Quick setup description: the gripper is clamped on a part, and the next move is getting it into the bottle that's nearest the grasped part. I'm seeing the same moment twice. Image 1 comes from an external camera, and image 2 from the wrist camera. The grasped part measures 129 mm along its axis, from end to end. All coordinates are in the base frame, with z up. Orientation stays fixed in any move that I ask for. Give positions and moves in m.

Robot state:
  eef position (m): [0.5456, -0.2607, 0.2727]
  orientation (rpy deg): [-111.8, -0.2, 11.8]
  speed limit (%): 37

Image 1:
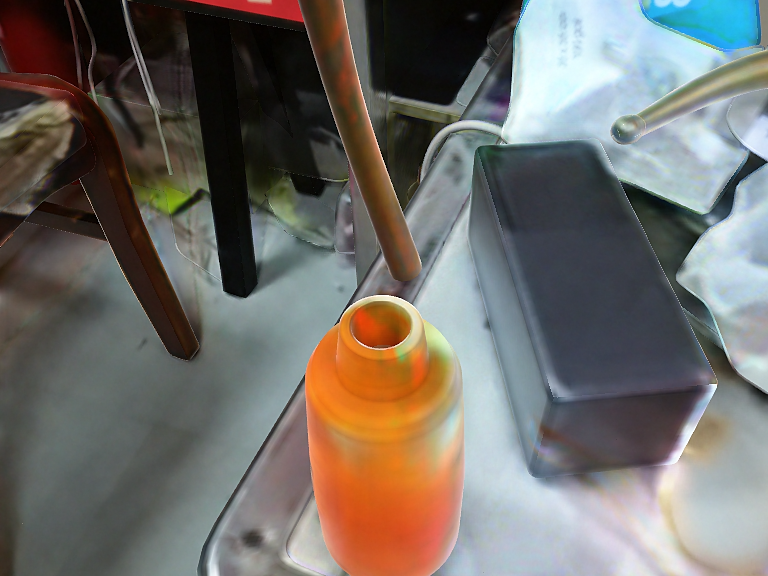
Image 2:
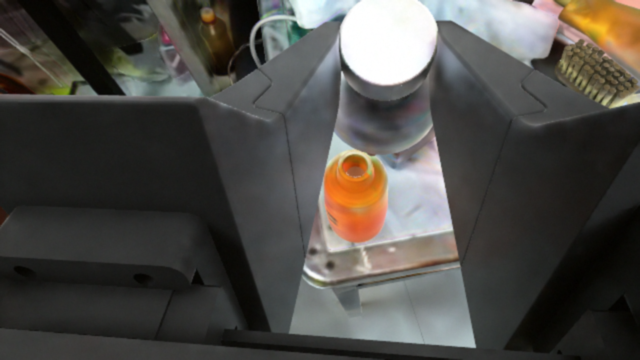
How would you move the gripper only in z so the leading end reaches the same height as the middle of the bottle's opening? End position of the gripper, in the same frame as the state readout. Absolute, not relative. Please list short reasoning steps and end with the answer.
Now at [0.5456, -0.2607, 0.2727]
Move by [0.0000, 0.0000, -0.0253]
x: 0.5456 + 0.0000 = 0.5456
y: -0.2607 + 0.0000 = -0.2607
z: 0.2727 - 0.0253 = 0.2474
=> [0.5456, -0.2607, 0.2474]

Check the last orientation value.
[-111.8, -0.2, 11.8]
